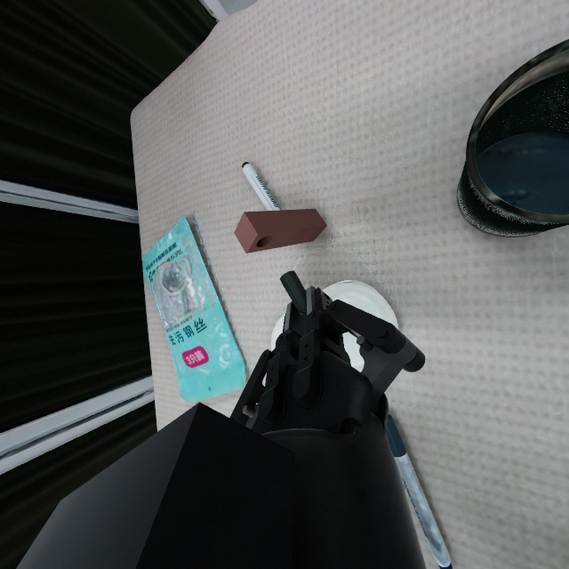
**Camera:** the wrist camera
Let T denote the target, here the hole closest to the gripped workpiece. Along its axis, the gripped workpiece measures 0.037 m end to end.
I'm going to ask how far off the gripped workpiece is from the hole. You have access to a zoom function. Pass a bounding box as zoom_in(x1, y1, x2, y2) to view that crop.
zoom_in(220, 230, 320, 330)
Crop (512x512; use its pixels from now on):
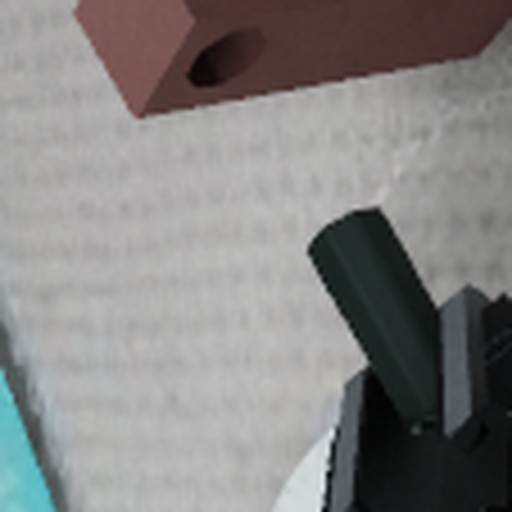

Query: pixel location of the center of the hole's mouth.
[227, 58]

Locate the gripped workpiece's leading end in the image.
[345, 233]

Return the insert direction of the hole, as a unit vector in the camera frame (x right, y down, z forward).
[-0.50, -0.82, 0.26]

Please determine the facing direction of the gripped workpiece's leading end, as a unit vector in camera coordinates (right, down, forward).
[-0.45, -0.81, 0.37]

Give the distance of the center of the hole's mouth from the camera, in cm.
23.3 cm

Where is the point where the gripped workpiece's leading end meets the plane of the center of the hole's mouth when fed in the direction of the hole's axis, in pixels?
[234, 53]

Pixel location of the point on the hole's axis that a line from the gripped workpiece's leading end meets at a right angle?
[339, 238]

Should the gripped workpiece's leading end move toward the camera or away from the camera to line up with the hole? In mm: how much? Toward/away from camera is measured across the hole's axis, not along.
1 mm away

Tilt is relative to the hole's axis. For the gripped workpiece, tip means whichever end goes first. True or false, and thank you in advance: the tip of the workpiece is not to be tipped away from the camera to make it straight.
True

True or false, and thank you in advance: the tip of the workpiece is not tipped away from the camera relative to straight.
False
